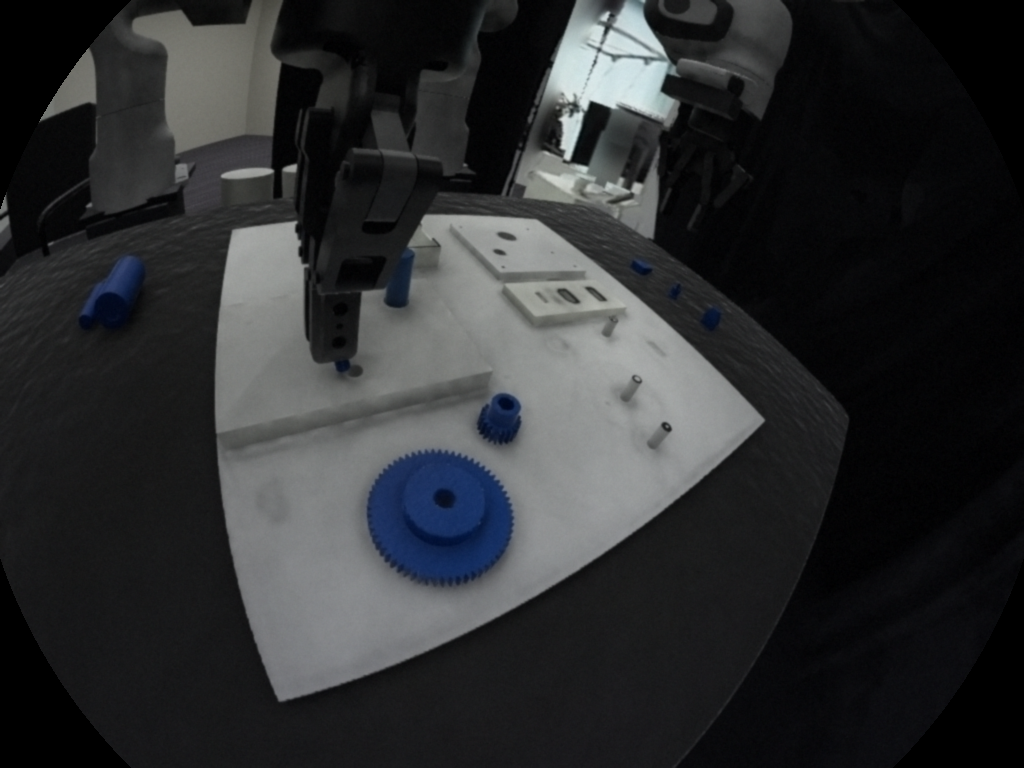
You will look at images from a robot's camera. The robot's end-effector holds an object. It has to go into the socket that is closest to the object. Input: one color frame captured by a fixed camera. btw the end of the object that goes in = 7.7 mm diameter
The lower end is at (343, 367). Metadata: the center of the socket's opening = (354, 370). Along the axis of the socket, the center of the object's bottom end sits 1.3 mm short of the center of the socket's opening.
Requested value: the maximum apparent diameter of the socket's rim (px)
17
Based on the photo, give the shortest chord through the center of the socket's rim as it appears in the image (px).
12
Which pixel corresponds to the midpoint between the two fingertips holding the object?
(329, 333)
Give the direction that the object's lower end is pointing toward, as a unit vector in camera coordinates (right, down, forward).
[-0.06, 0.73, 0.68]
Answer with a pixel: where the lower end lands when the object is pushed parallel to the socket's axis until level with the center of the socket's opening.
(343, 369)
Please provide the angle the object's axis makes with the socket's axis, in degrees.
12
